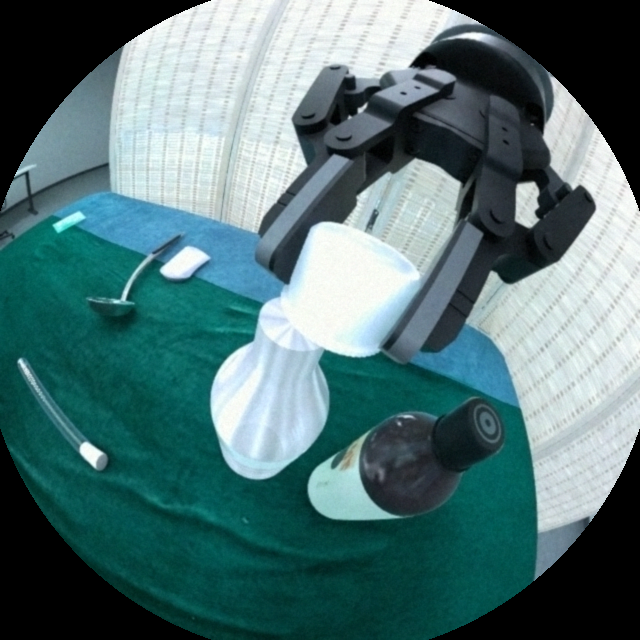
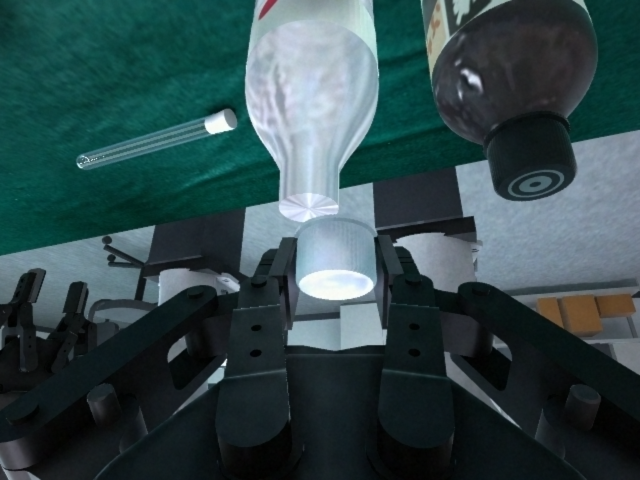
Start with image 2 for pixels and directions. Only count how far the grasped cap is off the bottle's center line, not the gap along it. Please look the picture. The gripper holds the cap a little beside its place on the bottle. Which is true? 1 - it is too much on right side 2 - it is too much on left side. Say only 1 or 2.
1
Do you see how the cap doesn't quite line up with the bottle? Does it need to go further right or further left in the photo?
It needs to go further left.
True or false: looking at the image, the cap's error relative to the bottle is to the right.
True
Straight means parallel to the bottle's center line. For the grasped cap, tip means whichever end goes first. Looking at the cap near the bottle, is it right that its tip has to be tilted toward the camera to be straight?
Yes
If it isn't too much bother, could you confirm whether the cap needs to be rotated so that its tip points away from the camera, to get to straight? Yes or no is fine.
No
